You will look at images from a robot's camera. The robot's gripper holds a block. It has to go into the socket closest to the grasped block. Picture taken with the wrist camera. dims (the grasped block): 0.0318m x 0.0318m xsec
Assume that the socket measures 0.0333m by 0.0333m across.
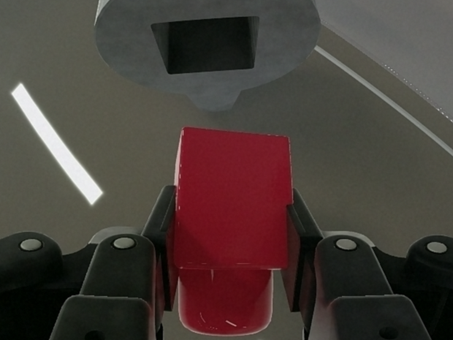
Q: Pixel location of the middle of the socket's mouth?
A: (208, 48)
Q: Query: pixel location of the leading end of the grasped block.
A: (227, 151)
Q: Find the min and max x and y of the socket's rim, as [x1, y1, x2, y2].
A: [149, 15, 260, 74]
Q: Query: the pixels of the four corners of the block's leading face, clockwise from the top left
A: (182, 125), (290, 136), (259, 169), (175, 162)
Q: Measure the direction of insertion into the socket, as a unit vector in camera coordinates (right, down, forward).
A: [-0.08, -0.92, 0.39]
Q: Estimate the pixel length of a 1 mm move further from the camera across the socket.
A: 1.6
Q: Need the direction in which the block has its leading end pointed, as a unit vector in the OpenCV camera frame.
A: [0.00, -0.87, 0.50]
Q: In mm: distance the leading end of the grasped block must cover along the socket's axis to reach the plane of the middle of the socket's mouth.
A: 33.7 mm
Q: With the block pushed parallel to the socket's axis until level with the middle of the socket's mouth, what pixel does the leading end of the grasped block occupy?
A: (220, 61)
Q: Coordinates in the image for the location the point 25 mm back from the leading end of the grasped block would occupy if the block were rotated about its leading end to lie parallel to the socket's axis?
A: (232, 228)
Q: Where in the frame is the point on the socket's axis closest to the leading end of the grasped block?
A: (212, 144)
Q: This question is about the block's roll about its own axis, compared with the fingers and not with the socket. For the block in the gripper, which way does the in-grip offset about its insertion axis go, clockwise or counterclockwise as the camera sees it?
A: clockwise
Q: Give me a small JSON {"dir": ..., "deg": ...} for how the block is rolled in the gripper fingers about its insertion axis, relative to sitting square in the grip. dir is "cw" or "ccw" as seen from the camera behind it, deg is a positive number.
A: {"dir": "cw", "deg": 11}
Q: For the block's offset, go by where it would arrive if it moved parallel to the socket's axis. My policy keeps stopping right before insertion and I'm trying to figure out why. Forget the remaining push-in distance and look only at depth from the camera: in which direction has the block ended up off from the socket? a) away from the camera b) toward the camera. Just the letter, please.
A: a
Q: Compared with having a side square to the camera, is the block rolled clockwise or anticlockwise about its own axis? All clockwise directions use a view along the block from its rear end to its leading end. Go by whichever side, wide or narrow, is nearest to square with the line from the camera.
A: Clockwise
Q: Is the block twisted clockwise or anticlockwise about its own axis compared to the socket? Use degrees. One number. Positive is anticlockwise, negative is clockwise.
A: -13
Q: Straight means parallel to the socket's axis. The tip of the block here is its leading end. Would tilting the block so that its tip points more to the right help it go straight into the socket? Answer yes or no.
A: no
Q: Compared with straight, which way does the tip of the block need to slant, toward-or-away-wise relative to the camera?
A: Toward the camera
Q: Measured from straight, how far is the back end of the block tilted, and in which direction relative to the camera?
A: 7°, toward the camera
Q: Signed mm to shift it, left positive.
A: 4.3 mm
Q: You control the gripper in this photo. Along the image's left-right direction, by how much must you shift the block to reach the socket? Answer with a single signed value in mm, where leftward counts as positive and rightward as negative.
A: +4.3 mm
